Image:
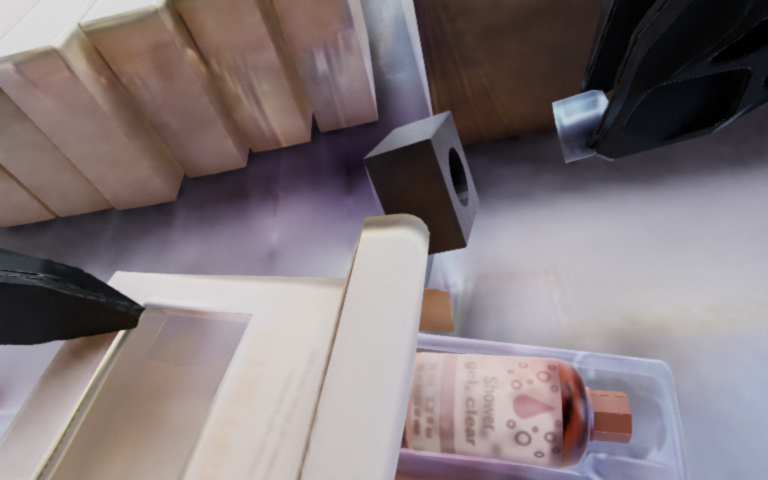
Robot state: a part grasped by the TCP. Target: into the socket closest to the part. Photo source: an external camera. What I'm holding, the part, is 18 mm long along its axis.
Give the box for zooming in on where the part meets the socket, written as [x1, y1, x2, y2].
[370, 30, 610, 270]
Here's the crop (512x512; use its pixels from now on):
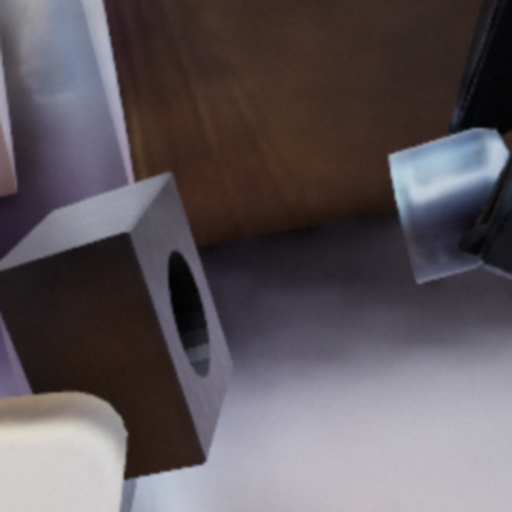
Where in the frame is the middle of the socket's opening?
(190, 314)
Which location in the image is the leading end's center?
(402, 219)
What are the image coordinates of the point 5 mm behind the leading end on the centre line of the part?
(443, 208)
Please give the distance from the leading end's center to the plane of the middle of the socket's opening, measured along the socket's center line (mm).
30.5
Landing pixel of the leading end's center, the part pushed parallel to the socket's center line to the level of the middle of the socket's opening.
(180, 282)
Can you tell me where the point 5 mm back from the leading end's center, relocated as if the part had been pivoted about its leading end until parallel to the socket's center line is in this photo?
(443, 208)
